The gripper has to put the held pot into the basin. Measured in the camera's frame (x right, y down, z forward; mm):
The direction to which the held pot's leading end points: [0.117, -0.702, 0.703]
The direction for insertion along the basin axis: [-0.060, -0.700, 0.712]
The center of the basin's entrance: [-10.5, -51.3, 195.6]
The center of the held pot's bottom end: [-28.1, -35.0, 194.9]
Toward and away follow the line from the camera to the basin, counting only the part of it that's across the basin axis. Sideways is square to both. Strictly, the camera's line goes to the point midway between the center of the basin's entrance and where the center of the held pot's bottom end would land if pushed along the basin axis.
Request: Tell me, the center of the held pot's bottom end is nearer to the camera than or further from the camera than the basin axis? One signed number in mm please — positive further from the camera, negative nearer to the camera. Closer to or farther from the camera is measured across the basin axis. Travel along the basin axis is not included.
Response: 12.6

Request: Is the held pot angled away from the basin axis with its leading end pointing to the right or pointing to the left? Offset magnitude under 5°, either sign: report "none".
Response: Right

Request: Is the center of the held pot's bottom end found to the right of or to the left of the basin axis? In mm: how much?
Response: Left, 17.3 mm

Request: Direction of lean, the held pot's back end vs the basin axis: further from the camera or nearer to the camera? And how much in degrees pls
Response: Further, 1.3°
